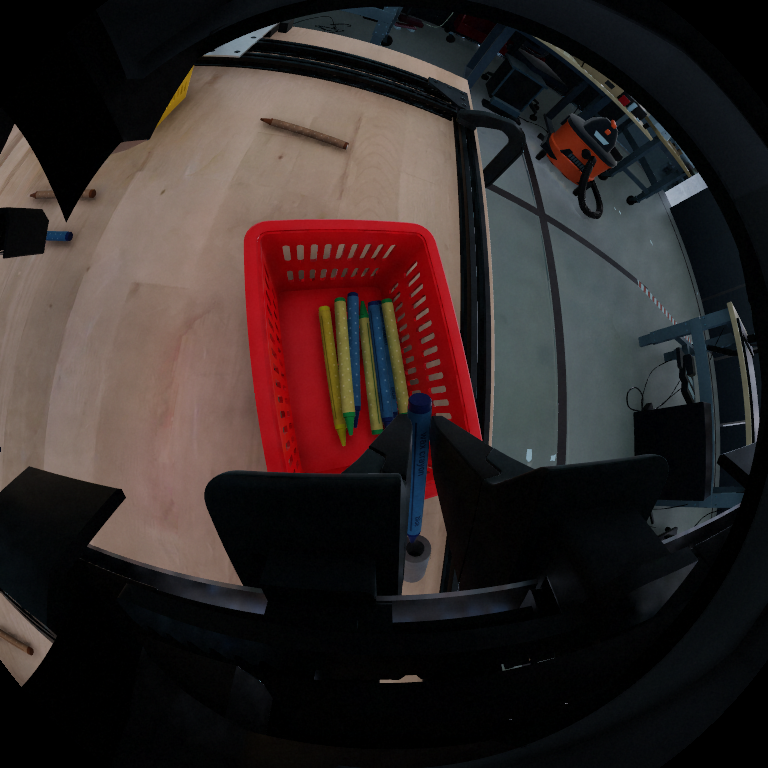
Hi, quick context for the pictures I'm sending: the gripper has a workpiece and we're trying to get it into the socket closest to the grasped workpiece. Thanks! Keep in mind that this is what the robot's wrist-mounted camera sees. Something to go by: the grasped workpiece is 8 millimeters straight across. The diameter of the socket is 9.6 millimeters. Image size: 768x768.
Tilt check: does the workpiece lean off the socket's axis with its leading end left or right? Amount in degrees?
Right, 1 degree
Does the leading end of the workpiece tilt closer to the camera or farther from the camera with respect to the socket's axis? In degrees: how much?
Closer, 6 degrees
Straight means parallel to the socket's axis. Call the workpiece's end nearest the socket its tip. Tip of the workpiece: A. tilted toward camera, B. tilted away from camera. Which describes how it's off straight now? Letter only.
A
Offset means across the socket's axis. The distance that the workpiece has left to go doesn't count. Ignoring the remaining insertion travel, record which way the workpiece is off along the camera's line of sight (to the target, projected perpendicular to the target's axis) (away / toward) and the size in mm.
Away, 2.8 mm
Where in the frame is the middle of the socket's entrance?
(415, 548)
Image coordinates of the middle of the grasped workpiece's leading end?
(412, 541)
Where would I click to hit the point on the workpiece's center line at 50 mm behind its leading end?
(415, 482)
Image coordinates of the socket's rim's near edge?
(414, 556)
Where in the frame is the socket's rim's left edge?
(406, 547)
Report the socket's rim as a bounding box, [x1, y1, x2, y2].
[406, 540, 424, 556]
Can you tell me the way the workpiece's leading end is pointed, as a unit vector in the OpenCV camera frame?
[0.03, 0.83, 0.55]
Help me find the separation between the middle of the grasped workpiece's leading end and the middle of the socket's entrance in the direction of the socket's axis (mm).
1.8 mm
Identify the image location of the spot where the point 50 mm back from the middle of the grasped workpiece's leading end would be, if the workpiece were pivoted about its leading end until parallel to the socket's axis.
(417, 493)
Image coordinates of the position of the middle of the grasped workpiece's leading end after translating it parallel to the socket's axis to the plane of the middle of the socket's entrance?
(411, 543)
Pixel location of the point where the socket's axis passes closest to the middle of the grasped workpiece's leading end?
(415, 547)
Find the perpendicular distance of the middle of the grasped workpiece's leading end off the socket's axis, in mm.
3.5 mm
